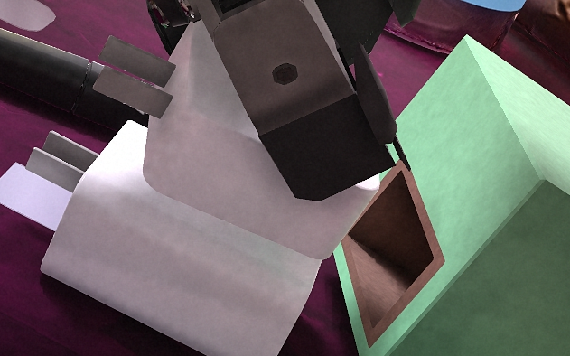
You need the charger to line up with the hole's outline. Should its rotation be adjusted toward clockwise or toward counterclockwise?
It should be adjusted toward counterclockwise.
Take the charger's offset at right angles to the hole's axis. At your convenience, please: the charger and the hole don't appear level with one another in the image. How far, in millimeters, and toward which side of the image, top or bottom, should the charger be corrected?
Toward the bottom, 9.9 mm
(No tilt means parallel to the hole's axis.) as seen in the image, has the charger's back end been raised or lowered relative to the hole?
it's been lowered.
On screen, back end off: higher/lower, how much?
Lower, 7.5°
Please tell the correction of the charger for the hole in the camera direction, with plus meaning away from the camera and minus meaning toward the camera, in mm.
+14.6 mm
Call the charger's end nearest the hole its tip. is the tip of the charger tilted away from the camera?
no
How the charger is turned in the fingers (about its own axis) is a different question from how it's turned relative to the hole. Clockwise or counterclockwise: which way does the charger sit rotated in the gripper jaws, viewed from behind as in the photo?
Clockwise
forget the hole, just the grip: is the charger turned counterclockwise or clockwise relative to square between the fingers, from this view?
clockwise
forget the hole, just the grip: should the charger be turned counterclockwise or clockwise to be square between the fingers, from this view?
counterclockwise
